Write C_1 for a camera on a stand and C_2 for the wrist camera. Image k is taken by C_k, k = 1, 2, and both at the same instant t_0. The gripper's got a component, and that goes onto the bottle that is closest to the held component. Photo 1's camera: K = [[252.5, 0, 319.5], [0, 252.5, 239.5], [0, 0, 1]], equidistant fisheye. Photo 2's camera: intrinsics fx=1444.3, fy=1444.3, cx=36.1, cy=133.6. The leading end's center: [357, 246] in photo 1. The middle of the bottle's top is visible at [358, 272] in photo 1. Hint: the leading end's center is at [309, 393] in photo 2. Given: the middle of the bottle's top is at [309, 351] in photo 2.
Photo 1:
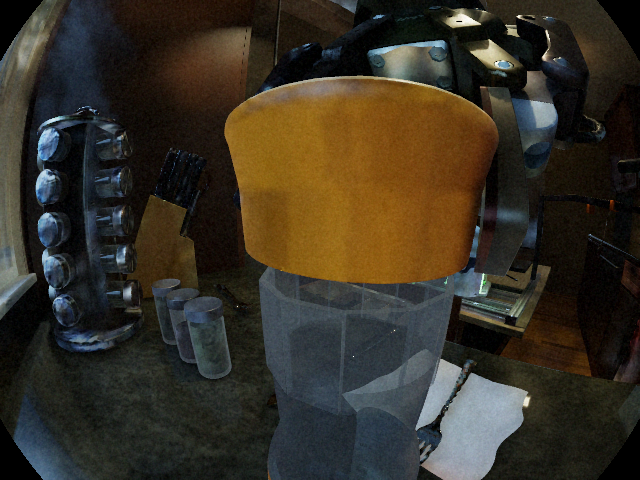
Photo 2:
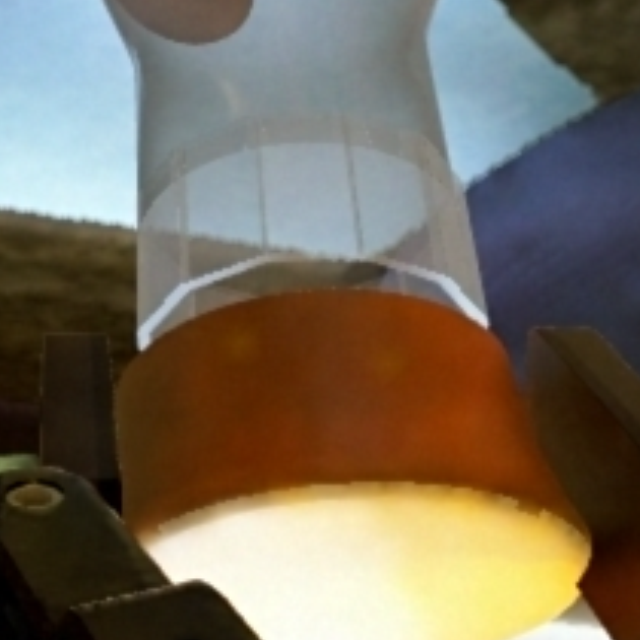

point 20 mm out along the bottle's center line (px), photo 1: [359, 175]
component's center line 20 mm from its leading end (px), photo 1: [360, 148]
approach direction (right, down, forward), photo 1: [0.00, 0.99, 0.16]
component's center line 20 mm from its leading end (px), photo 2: [332, 560]
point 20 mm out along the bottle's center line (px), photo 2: [323, 509]
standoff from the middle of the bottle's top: 5.6 mm
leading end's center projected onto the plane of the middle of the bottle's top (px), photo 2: [306, 351]
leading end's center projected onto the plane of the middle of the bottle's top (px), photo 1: [356, 272]
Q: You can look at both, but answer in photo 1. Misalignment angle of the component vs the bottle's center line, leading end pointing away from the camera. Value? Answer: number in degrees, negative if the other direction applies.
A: 2
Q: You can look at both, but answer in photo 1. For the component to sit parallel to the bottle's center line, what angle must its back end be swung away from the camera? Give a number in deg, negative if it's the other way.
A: 2
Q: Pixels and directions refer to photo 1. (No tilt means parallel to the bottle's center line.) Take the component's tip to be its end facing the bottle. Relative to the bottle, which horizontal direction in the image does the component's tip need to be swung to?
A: Right
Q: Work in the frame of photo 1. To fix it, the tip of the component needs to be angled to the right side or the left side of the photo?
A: It needs to be angled to the right side.
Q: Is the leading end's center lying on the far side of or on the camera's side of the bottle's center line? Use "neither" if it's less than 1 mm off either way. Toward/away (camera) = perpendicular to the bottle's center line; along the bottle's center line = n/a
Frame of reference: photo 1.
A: neither
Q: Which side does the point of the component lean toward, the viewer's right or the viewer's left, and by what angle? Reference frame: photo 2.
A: The viewer's left, 2°
